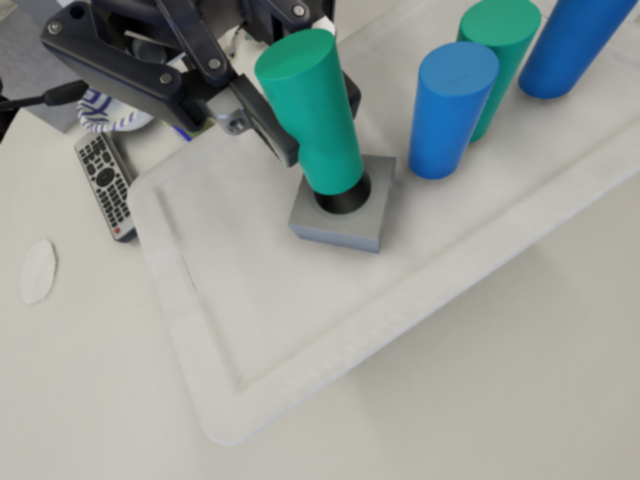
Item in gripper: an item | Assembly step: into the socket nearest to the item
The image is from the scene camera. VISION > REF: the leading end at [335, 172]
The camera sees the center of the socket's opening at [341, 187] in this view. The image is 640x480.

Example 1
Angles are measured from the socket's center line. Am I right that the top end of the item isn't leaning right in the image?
Yes
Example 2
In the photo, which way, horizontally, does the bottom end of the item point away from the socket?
Right
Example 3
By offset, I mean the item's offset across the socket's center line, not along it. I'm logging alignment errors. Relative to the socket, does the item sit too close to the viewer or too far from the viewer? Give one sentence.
It sits too far from the viewer.
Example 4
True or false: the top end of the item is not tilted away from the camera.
False
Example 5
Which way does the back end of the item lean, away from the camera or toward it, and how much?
Away from the camera, 12 degrees.
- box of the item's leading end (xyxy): [308, 152, 363, 195]
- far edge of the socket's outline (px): [335, 164]
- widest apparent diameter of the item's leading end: 57 px
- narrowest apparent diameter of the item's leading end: 40 px
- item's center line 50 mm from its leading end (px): [301, 78]
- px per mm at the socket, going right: 1.9
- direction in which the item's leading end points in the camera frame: [0.29, 0.49, 0.82]
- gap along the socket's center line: 6.0 mm
